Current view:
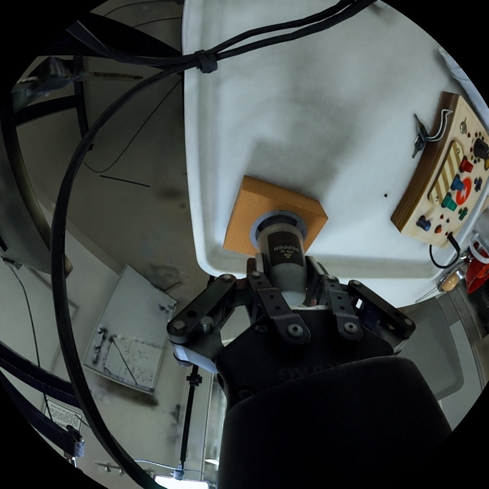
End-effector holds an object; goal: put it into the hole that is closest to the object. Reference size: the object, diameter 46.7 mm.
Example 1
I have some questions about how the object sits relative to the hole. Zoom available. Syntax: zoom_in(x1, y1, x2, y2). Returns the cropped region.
zoom_in(200, 180, 340, 320)
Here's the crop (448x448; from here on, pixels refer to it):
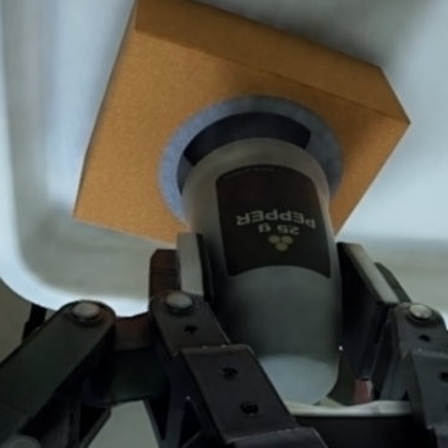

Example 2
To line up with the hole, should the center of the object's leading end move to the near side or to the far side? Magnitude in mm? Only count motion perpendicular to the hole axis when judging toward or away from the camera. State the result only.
near side, 7.1 mm

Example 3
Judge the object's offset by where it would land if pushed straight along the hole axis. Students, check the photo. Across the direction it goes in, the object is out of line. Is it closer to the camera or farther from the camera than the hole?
Farther

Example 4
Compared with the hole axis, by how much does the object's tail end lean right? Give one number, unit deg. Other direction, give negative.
-0.1

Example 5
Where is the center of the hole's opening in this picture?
(252, 176)

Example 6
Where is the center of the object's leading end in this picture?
(255, 197)

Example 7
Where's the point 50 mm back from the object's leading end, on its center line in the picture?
(271, 322)

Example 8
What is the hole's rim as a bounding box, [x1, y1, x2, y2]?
[176, 111, 326, 231]

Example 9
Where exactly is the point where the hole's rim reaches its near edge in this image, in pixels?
(242, 112)

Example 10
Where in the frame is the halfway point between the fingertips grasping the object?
(264, 266)

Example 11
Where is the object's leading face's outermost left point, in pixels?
(182, 208)

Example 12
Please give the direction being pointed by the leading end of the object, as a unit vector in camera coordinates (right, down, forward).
[0.05, -0.65, 0.76]

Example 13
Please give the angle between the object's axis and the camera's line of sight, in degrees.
40.4°

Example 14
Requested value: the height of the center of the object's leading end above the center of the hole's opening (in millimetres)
2.1 mm

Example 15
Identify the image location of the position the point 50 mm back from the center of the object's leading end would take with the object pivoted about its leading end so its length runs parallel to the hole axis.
(271, 322)

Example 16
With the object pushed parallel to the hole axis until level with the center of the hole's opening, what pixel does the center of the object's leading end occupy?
(254, 193)
